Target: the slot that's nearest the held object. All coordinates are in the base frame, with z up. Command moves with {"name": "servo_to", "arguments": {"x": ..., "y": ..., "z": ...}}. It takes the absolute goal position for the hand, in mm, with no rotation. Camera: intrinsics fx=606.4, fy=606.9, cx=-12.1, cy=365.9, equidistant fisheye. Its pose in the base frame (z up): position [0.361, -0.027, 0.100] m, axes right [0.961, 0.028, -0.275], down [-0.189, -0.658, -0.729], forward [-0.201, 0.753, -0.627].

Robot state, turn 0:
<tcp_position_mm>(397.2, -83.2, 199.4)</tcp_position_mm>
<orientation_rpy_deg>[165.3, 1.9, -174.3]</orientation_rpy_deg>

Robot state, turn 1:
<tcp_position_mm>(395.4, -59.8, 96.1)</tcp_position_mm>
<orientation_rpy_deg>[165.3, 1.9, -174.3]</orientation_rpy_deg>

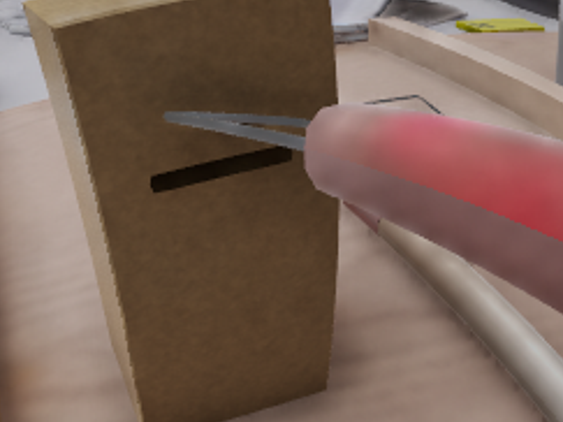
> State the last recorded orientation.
[165.3, 1.9, -174.3]
